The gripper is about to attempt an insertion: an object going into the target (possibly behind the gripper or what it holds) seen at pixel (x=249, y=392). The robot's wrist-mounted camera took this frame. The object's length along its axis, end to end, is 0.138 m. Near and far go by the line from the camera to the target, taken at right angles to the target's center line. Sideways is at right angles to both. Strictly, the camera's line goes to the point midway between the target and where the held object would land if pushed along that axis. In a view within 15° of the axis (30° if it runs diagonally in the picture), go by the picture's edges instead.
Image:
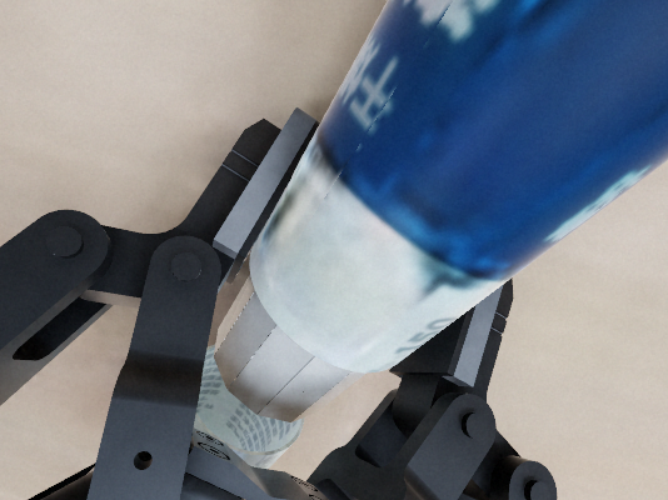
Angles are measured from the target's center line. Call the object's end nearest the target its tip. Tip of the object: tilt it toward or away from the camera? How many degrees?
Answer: Toward, 9°
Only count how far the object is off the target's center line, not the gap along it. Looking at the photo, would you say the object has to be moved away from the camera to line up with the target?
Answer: Yes
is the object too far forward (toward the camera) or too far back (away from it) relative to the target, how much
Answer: too far forward, 3.2 mm
